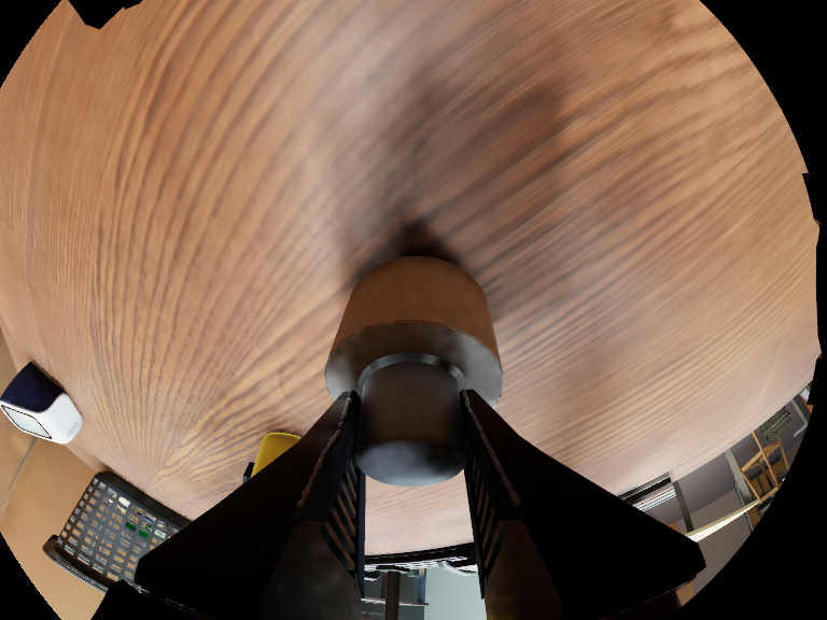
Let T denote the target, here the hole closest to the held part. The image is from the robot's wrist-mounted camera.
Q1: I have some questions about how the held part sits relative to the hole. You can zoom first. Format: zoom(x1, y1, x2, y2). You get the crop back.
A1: zoom(330, 310, 540, 520)
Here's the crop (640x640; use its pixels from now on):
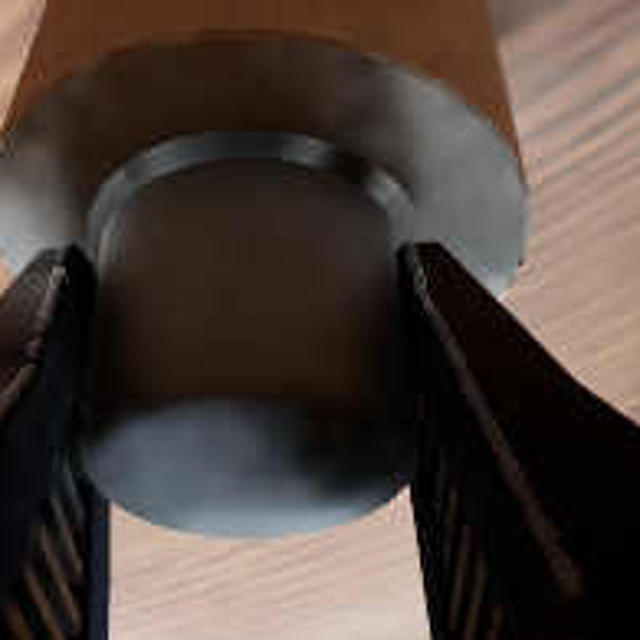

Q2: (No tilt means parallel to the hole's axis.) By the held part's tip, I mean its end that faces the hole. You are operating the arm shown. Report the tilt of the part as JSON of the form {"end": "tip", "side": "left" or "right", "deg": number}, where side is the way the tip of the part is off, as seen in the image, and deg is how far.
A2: {"end": "tip", "side": "left", "deg": 3.2}

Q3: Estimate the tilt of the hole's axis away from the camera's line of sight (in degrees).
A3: 50.6

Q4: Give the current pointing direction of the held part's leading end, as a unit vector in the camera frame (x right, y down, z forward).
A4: [0.00, -0.58, 0.81]

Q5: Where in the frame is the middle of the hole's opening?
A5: [255, 250]

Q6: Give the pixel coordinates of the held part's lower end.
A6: [250, 262]

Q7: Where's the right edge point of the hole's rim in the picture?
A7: [421, 260]

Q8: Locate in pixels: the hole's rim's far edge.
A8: [248, 343]

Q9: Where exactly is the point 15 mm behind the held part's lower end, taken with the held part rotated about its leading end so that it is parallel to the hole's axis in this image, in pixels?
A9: [241, 379]

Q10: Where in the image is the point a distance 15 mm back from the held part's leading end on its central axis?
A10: [250, 379]

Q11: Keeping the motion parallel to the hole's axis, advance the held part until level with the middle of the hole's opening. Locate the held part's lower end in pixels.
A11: [251, 249]

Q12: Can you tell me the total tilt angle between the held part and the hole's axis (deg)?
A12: 3.3
